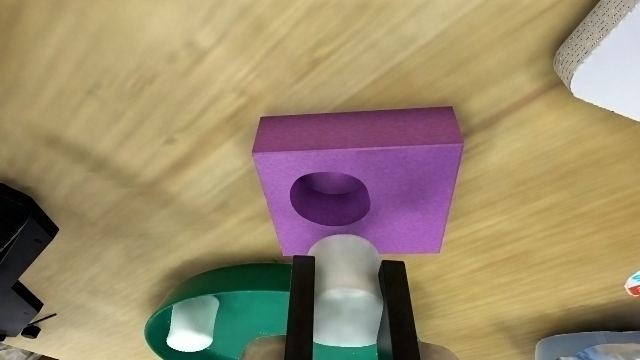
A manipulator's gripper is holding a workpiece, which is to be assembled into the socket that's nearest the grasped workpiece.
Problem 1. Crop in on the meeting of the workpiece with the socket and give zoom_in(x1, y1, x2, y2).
zoom_in(180, 90, 450, 360)
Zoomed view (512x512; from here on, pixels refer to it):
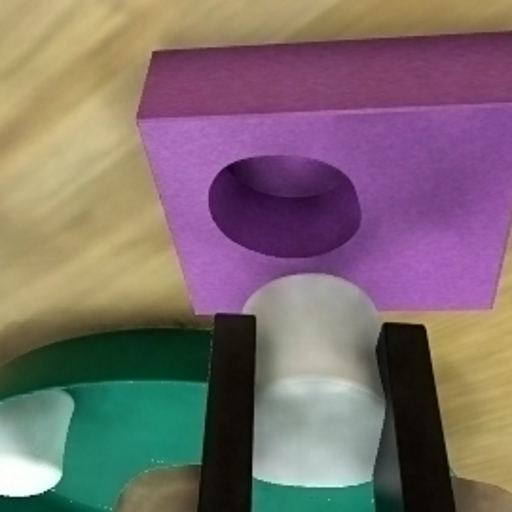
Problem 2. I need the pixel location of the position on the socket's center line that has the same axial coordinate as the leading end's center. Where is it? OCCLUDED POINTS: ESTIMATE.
(281, 274)
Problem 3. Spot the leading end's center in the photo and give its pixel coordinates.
(309, 324)
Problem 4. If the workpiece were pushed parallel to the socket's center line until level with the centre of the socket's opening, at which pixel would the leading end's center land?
(309, 261)
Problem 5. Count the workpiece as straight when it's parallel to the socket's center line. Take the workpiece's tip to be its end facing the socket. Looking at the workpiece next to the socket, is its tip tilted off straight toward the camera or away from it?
Its tip is tilted off away from the camera.
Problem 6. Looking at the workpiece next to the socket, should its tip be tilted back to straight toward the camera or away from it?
Its tip should be tilted back toward the camera.
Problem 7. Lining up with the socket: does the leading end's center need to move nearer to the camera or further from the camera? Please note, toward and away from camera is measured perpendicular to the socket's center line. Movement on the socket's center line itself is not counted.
Nearer
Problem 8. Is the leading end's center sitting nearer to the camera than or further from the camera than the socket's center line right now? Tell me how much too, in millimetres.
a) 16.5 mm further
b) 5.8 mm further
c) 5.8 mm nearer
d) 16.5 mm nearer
a
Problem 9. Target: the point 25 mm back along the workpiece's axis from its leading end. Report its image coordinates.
(313, 426)
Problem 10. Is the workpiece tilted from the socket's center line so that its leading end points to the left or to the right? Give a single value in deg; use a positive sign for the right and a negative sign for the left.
-1
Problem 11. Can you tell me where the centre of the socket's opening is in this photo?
(283, 210)
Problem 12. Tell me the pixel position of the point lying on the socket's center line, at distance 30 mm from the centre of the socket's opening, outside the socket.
(278, 344)
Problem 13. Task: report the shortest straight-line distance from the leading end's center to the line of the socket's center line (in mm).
17.4 mm
